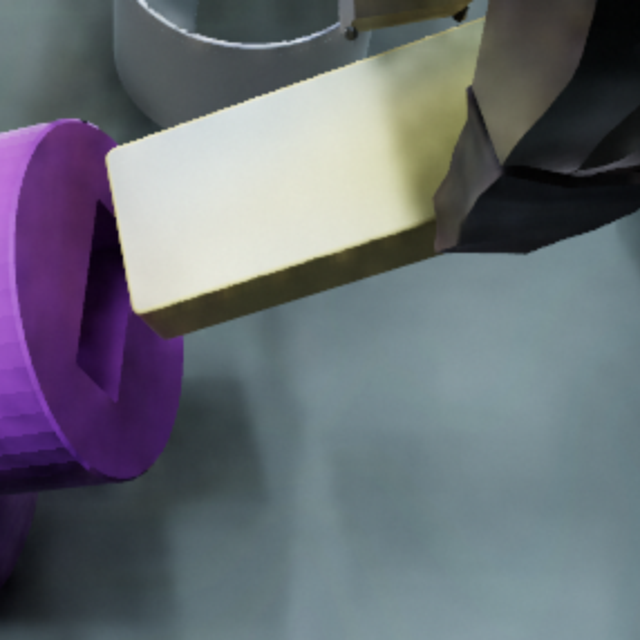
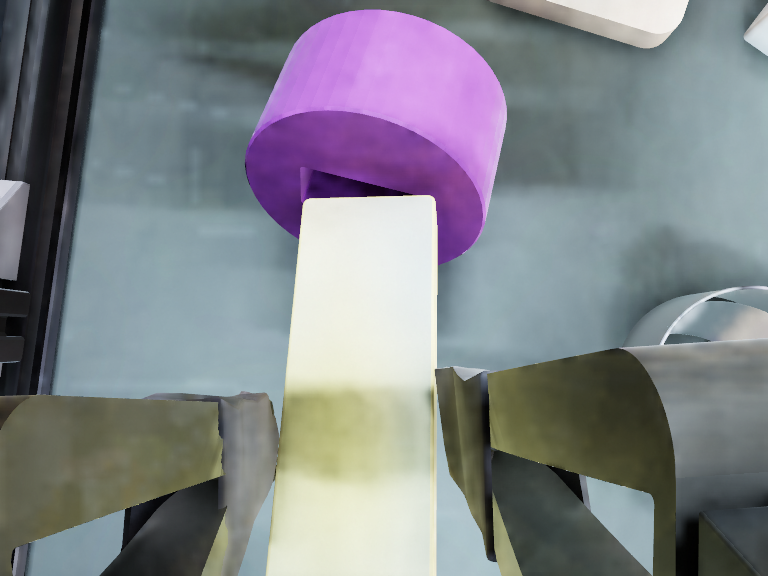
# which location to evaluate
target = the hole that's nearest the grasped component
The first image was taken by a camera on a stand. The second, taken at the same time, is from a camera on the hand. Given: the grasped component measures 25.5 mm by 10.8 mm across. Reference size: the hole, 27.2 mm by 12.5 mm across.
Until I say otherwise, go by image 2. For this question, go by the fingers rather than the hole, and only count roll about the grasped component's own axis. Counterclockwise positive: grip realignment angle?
-5°
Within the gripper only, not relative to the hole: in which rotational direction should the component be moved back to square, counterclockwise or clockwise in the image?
Clockwise
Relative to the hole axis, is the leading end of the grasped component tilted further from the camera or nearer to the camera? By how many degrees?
Nearer, 2 degrees
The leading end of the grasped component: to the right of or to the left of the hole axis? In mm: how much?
Right, 2.4 mm
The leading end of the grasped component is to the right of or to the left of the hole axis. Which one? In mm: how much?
Right, 2.4 mm
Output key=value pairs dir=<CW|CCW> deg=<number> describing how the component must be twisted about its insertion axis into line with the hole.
dir=CW deg=10
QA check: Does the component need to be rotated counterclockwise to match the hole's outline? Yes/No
No
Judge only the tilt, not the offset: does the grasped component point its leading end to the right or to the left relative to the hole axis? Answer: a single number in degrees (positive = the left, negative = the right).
12
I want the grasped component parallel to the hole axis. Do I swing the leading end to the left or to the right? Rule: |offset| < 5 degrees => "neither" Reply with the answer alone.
Right
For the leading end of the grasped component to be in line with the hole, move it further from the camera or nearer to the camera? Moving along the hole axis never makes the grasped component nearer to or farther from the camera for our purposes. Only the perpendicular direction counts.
Further
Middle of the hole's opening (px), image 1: (107,300)
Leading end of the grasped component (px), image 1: (131,247)
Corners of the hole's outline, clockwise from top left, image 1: (97,197), (136,242), (117,404), (75,363)
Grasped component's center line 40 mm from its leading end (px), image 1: (414,153)
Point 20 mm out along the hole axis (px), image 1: (236,278)
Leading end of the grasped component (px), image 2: (371,210)
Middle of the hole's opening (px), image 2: (362,200)
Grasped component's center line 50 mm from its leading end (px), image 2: (358,464)
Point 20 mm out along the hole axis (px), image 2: (336,279)
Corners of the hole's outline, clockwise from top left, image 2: (300,166), (429,198), (421,233), (301,202)
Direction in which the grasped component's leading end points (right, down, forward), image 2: [0.04, -0.90, 0.44]
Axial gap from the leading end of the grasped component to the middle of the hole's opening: 7.0 mm
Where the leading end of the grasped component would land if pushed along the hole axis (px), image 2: (380,183)
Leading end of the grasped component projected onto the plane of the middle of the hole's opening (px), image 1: (87,255)
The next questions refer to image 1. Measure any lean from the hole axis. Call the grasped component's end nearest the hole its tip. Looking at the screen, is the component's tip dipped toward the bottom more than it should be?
Yes
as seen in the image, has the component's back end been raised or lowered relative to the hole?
it's been raised.
